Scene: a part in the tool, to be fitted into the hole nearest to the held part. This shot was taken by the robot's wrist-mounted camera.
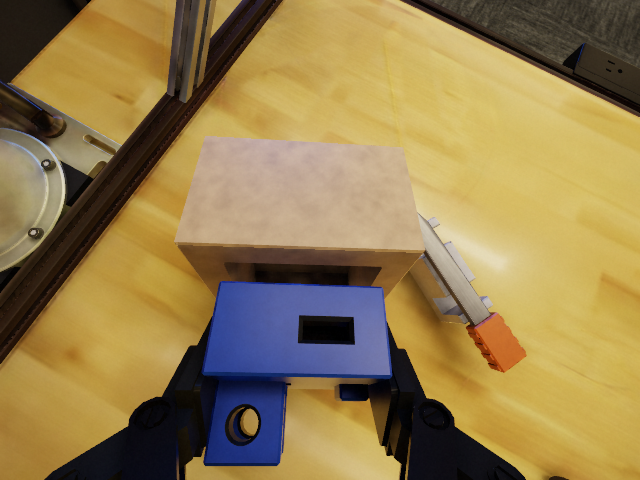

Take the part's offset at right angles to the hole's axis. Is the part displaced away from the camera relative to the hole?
No

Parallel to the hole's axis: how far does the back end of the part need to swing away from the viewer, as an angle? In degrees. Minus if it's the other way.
0

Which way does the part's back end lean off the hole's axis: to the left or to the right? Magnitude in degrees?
left, 1 deg
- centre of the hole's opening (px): [302, 297]
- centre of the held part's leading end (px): [301, 312]
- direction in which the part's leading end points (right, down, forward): [0.01, -0.86, 0.50]
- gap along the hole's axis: 0.0105 m
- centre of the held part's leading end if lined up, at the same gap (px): [301, 317]
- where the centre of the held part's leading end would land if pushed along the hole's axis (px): [301, 291]
